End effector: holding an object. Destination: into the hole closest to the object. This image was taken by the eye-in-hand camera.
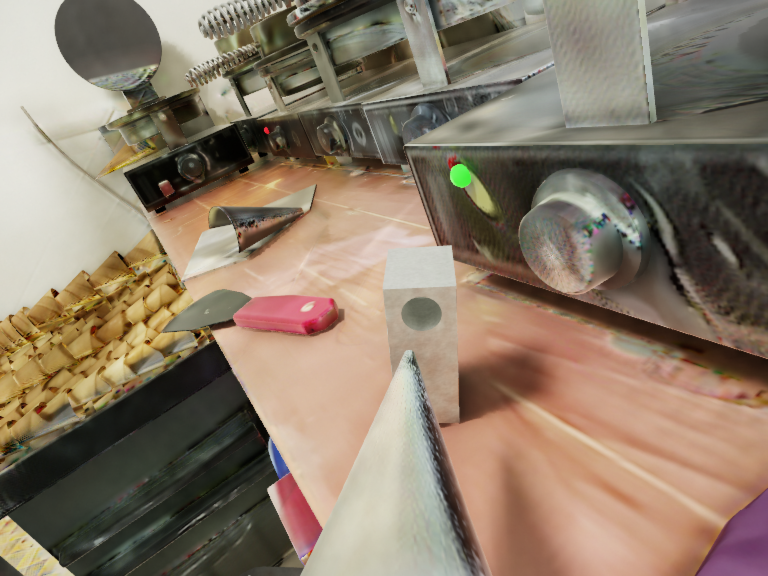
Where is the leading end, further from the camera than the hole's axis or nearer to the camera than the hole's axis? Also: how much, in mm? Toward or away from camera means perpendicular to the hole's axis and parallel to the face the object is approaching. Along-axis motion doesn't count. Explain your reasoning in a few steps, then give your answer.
Leading end at (409, 351), hole at (421, 314)
Gap along the axis ≈ 19.0 mm
Pushed straight in, it lands at (410, 322)
Its miss has a component of 8.8 px further from the camera
Scale that way ≈ 2.07 px/mm
Offset = 8.8 / 2.07 = 4.3 mm
So: further, 4.3 mm

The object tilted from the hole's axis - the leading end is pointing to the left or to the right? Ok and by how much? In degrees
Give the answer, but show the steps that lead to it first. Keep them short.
Leading end at (409, 351)
50 mm back along its center line: (404, 455)
If it were straight, that would be at (405, 458)
The difference has a component of 1.0 px to the left
At about 3.53 px/mm, that's 1.0 / 3.53 = 0.3 mm
Its rear end leans asin(0.3 / 50) = 0° that way
So: 0°

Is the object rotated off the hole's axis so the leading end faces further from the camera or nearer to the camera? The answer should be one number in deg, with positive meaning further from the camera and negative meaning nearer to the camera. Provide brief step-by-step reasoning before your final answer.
Leading end at (409, 351)
50 mm back along its center line: (404, 455)
If it were straight, that would be at (405, 458)
The difference has a component of 2.3 px nearer to the camera
At about 2.46 px/mm, that's 2.3 / 2.46 = 0.9 mm
Its rear end leans asin(0.9 / 50) = 1° that way, so its leading end points further from the camera
So: 1
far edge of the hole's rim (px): (421, 330)
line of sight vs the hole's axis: 33°
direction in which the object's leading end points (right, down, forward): [0.07, -0.48, 0.88]
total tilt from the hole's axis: 1°
